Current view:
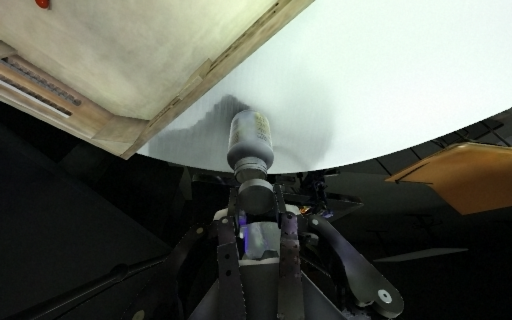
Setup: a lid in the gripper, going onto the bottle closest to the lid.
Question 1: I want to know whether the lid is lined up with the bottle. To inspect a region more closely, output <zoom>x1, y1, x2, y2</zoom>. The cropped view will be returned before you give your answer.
<zoom>210, 150, 310, 250</zoom>
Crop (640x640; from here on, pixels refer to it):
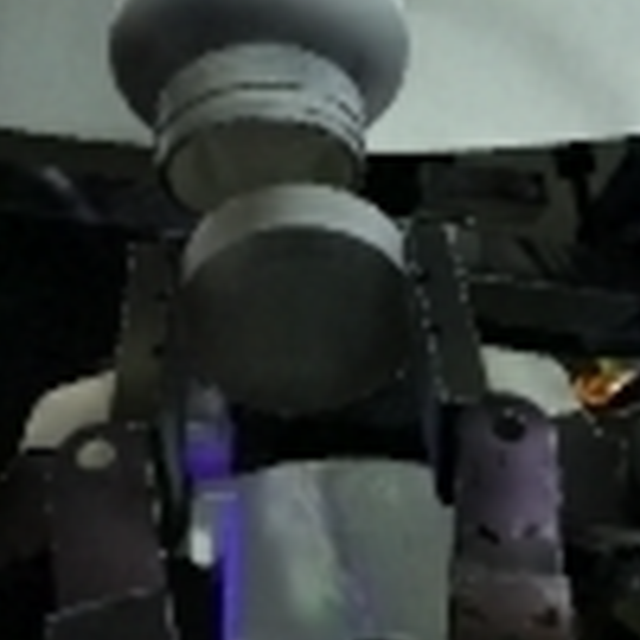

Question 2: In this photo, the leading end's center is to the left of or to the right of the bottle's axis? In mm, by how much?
right, 5.5 mm

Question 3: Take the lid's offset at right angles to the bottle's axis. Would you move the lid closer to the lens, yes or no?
Yes

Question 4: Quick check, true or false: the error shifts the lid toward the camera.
False

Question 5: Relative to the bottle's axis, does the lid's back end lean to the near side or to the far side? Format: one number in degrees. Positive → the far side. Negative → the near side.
-22
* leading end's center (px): (295, 280)
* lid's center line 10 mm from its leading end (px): (297, 320)
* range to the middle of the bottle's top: 16.8 cm
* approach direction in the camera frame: [-0.03, -0.75, 0.66]
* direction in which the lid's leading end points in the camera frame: [-0.03, -0.45, 0.89]
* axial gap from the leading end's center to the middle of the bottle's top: 12.8 mm
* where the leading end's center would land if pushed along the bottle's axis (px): (293, 217)
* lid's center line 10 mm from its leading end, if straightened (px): (297, 335)
